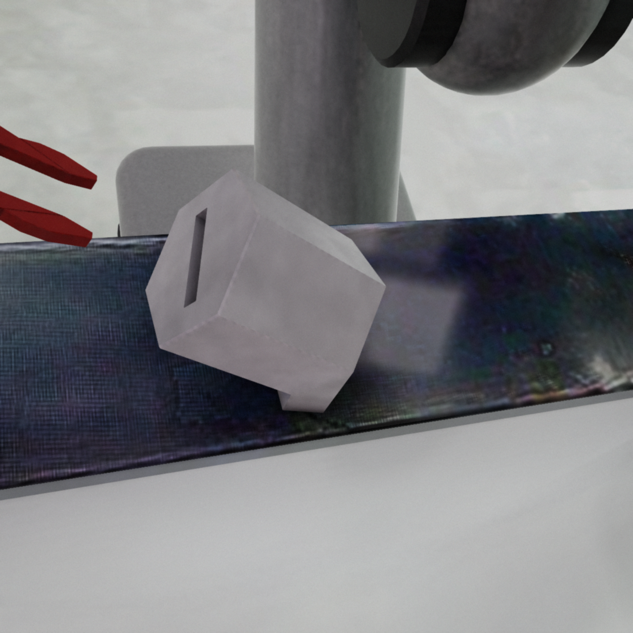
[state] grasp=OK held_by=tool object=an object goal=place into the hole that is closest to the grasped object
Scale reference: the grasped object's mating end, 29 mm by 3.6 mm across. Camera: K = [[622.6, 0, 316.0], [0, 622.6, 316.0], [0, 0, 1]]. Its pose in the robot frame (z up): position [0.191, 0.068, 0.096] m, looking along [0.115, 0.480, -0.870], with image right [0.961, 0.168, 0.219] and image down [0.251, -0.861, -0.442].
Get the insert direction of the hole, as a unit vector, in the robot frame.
[0.84, 0.12, -0.53]
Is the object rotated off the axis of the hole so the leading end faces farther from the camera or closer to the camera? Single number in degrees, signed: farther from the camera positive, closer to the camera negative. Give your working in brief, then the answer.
Leading end at (92, 210)
10 mm back along its center line: (51, 193)
If it were straight, that would be at (53, 191)
The difference has a component of 0.4 px farther from the camera
At about 1.01 px/mm, that's 0.4 / 1.01 = 0.4 mm
Its back end leans asin(0.4 / 10) = 2° that way, so its leading end points closer to the camera
Answer: -2
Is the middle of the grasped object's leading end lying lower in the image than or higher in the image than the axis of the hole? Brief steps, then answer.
Leading end at (92, 210), hole at (195, 256)
Gap along the axis ≈ 31.0 mm
Pushed straight in, it lands at (195, 259)
Its miss has a component of 3.0 px down in the image
Scale that way ≈ 3.56 px/mm
Offset = 3.0 / 3.56 = 0.8 mm
Answer: lower
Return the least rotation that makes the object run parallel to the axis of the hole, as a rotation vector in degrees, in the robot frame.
[-1, 4, -1]
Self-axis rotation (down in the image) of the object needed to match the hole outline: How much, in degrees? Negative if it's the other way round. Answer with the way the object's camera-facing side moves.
15
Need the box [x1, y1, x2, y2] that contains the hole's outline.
[183, 207, 207, 308]
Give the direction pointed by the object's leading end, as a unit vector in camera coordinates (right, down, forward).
[0.76, 0.30, 0.58]
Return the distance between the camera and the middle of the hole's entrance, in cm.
17.9 cm
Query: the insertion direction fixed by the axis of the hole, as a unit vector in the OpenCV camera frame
[0.71, 0.34, 0.61]
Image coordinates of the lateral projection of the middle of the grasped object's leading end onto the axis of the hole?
(93, 206)
